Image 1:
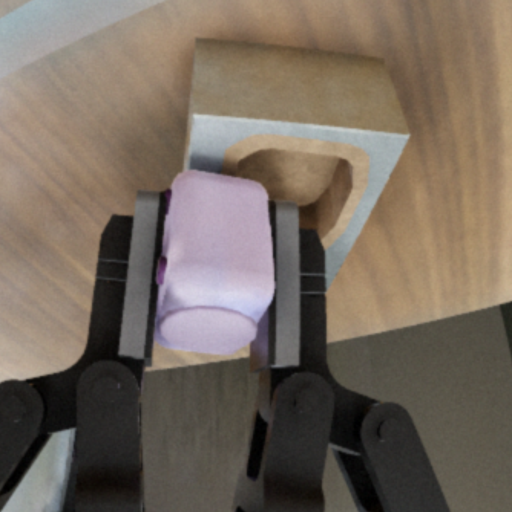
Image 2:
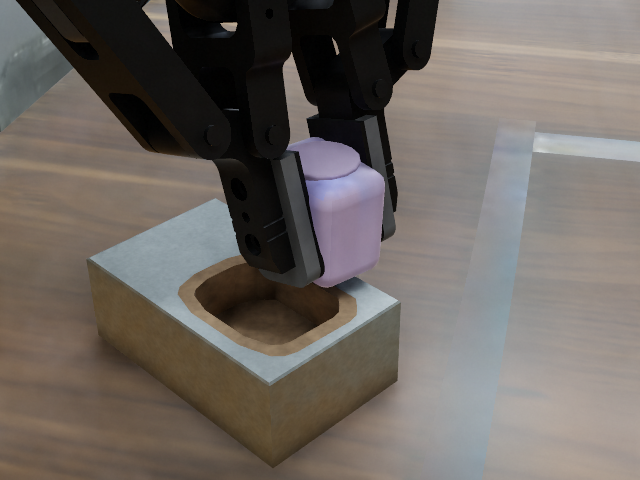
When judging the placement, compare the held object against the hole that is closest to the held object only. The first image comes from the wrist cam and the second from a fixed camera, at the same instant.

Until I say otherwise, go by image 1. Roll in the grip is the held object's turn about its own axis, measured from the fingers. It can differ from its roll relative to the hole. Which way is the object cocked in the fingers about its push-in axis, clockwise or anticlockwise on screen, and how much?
clockwise, 6°
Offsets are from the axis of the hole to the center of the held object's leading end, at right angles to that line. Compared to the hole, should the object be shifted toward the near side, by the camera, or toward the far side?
Toward the far side, 5.1 mm.
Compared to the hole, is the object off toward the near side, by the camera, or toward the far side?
Toward the near side, 5.1 mm.
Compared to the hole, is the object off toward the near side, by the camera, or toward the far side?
Toward the near side, 5.1 mm.
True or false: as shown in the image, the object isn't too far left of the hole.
False
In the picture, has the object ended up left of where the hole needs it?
Yes
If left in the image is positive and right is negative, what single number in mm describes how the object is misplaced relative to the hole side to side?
+19.7 mm
